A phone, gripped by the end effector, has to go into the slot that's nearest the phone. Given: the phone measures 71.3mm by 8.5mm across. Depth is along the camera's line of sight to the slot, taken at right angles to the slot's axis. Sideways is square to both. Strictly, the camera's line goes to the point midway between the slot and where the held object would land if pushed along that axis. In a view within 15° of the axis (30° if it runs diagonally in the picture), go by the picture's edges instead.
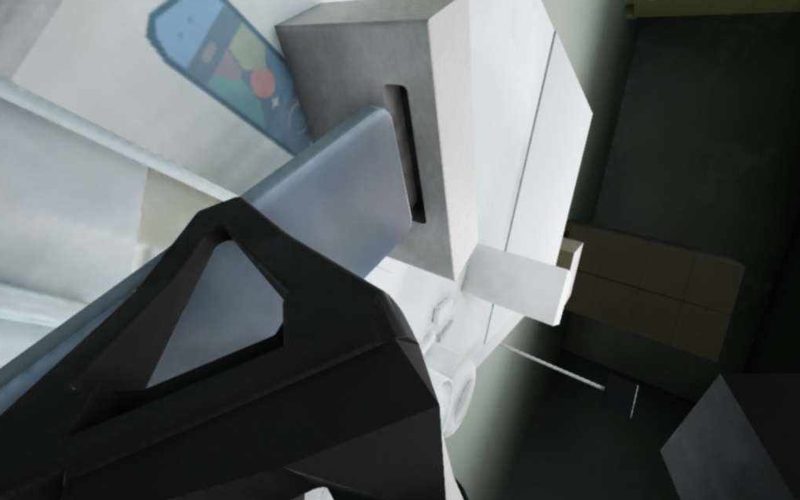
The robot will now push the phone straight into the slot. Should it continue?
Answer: Not yet. Swing the phone's back end 5.5° to the right and 8.0° toward the viewer, pivoting on its leading end. Then slide it straight in.
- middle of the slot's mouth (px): (406, 161)
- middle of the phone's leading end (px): (397, 169)
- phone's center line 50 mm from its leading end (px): (316, 241)
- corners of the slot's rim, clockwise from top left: (380, 83), (406, 85), (426, 225), (406, 219)
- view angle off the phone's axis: 56.7°
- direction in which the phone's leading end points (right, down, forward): [0.68, -0.58, 0.45]
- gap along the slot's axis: 6.8 mm
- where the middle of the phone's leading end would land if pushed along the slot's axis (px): (405, 161)
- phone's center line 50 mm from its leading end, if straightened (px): (329, 245)
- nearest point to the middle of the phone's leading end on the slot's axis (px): (398, 170)
